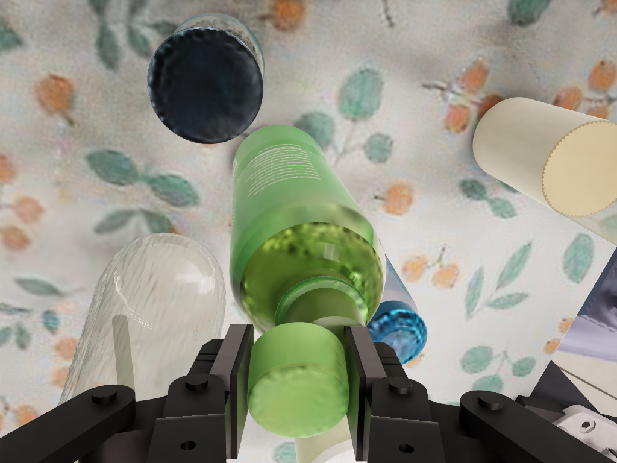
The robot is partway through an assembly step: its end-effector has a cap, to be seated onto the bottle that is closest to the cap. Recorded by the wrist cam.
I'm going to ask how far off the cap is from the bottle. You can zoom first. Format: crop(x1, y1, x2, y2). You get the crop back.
crop(150, 163, 450, 463)
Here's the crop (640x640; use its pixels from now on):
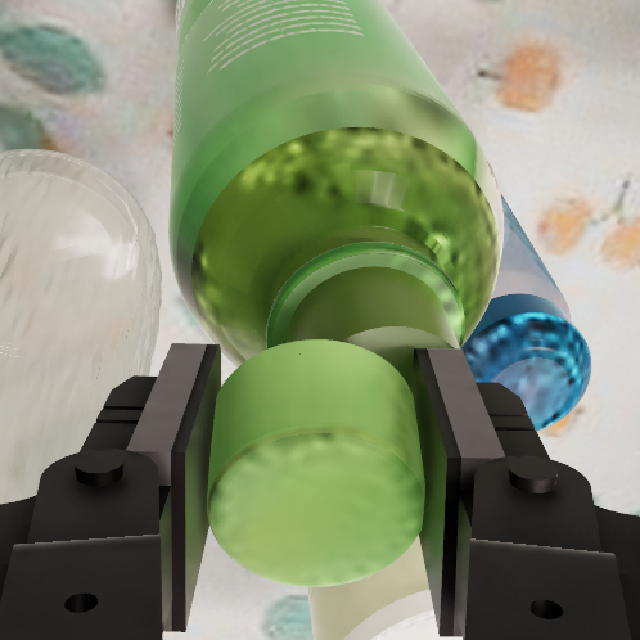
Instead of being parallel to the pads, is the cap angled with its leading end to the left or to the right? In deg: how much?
2° left
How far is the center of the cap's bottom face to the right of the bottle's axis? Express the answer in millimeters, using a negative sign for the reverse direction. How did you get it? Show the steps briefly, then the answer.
Leading end at (314, 419), bottle at (385, 402)
Gap along the axis ≈ 1.8 mm
Pushed straight on, it lands at (313, 411)
Its miss has a component of 72.8 px to the left
Scale that way ≈ 6.87 px/mm
Offset = 72.8 / 6.87 = 10.6 mm
Answer: -10.6
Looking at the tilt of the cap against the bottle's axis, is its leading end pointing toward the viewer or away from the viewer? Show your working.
If it were straight, the cap would be seen about 38° from end-on
It's seen about 43° from end-on
Its back end leans 43 - 38 = 5° away from the viewer, so its leading end points toward the viewer
Answer: toward
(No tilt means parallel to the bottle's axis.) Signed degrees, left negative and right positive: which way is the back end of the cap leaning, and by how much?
-6°
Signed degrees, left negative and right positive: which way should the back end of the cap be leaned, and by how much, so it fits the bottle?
+6°
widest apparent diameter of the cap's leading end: 203 px
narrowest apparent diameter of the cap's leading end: 153 px
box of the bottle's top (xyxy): [296, 326, 472, 473]
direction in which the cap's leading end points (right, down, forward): [-0.04, -0.48, 0.88]
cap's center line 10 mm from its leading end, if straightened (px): (322, 465)
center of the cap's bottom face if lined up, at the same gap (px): (387, 410)
